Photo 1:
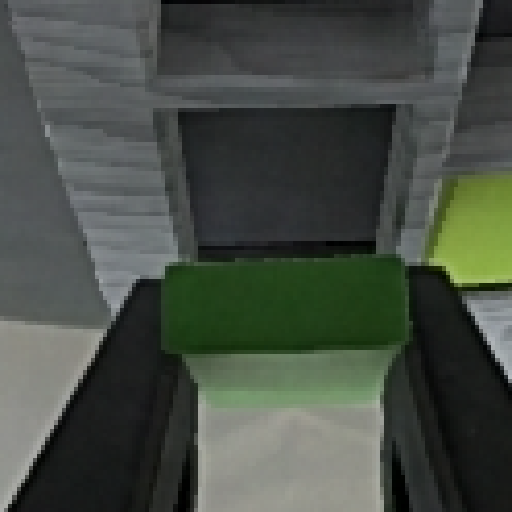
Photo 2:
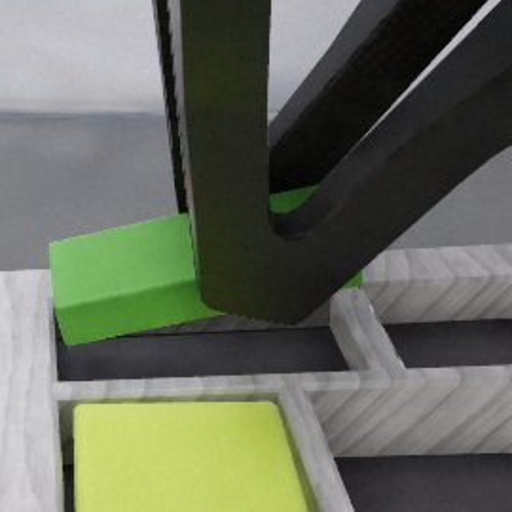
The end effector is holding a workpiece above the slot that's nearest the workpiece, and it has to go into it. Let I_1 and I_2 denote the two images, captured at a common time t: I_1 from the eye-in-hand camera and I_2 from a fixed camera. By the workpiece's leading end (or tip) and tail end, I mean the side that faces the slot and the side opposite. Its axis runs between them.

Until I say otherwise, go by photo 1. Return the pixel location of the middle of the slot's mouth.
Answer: (288, 227)

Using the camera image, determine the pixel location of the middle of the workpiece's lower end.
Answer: (287, 307)

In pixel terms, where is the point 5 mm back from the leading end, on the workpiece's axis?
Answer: (289, 358)

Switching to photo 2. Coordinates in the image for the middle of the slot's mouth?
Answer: (198, 330)

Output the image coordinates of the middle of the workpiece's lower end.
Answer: (199, 282)

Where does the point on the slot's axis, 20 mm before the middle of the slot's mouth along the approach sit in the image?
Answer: (198, 220)

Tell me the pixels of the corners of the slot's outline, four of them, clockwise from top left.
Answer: (50, 299), (333, 285), (374, 368), (53, 380)

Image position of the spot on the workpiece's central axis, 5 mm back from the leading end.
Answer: (193, 256)

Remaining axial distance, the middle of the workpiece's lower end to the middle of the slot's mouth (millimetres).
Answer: 9 mm

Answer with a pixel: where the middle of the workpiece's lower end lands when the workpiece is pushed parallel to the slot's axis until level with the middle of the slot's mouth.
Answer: (199, 329)

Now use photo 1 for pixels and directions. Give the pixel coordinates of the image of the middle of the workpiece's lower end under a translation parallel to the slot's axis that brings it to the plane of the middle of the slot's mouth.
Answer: (285, 227)

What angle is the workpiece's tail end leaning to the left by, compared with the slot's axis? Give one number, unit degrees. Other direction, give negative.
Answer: -1

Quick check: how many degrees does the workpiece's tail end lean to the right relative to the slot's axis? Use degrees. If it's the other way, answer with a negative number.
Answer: +1

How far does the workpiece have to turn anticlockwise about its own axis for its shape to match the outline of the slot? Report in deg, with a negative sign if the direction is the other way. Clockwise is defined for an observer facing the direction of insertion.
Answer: -2

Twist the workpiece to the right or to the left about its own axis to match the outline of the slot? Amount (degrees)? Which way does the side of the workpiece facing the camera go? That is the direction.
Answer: Right, 2°

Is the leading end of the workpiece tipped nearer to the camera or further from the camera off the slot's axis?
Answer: Nearer

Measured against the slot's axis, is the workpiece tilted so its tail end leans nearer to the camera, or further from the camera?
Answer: Further

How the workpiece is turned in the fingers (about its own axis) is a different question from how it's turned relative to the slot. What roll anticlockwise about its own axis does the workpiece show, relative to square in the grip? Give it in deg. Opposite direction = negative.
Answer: +2

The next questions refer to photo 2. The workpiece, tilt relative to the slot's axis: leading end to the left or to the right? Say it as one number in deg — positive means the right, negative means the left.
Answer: +10
